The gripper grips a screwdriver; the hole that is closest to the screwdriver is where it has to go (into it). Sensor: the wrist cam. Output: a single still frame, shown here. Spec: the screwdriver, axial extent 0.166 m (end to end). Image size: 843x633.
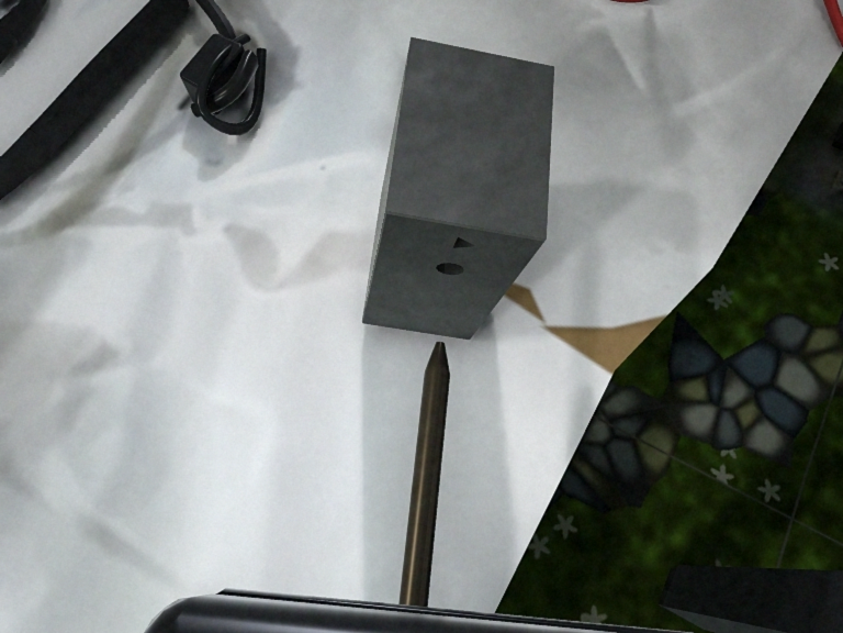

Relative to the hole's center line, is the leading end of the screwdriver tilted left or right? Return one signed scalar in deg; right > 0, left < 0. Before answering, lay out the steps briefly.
Leading end at (440, 342)
30 mm back along its center line: (425, 483)
If it were straight, that would be at (425, 482)
The difference has a component of 0.4 px right
At about 4.9 px/mm, that's 0.4 / 4.9 = 0.1 mm
Its back end leans asin(0.1 / 30) = 0° that way
Answer: 0

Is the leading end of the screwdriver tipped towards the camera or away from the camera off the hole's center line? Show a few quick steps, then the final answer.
Leading end at (440, 342)
30 mm back along its center line: (425, 483)
If it were straight, that would be at (425, 482)
The difference has a component of 0.8 px away from the camera
At about 0.52 px/mm, that's 0.8 / 0.52 = 1.5 mm
Its back end leans asin(1.5 / 30) = 3° that way, so its leading end points towards the camera
Answer: towards
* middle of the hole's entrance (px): (450, 269)
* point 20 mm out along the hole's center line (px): (441, 350)
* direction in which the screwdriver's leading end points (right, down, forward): [0.11, -0.95, 0.30]

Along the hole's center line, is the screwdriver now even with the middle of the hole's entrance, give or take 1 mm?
no
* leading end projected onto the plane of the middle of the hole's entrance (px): (448, 264)
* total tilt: 3°
